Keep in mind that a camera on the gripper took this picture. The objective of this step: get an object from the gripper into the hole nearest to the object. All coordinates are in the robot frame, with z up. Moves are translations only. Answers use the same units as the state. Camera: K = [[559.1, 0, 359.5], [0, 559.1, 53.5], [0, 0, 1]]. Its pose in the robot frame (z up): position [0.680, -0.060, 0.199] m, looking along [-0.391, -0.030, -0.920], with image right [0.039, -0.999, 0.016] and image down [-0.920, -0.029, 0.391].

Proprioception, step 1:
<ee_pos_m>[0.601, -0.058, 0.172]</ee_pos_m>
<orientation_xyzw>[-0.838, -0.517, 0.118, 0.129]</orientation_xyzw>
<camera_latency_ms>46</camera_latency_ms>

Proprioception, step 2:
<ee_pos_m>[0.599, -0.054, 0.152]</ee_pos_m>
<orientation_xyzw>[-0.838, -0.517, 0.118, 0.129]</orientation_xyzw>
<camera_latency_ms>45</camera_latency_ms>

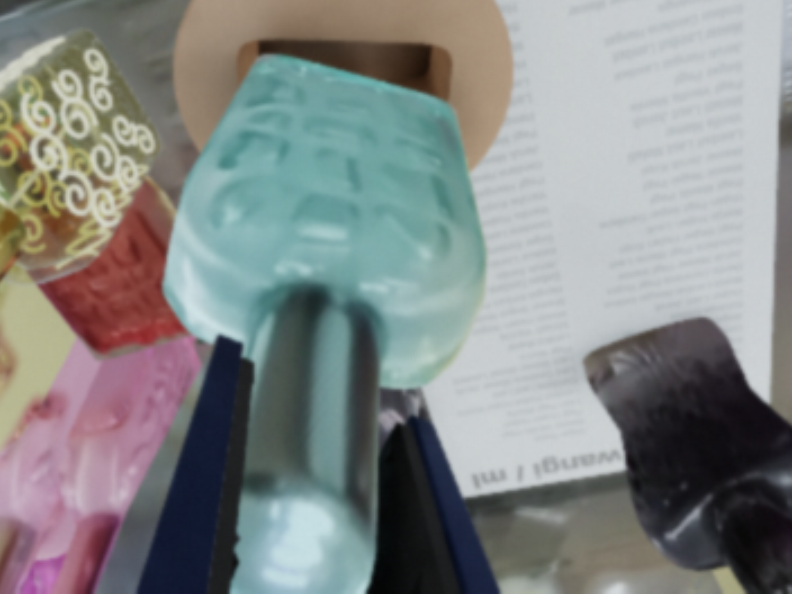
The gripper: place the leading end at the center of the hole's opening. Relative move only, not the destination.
[0.006, 0.001, -0.006]
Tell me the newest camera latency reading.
45 ms
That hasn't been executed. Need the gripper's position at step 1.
[0.601, -0.058, 0.172]
